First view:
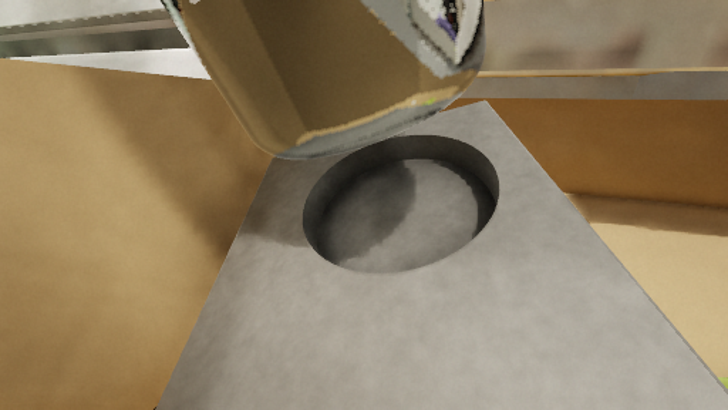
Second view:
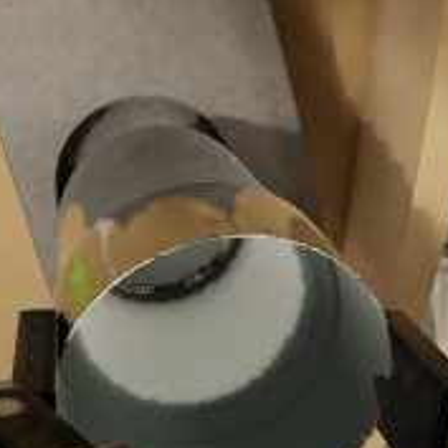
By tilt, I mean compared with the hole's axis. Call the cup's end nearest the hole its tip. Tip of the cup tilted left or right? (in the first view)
Right

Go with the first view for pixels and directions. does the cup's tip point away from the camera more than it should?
no

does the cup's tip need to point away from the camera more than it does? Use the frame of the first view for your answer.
yes

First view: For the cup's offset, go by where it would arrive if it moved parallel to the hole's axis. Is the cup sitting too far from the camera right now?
Yes

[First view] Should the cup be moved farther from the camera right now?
No
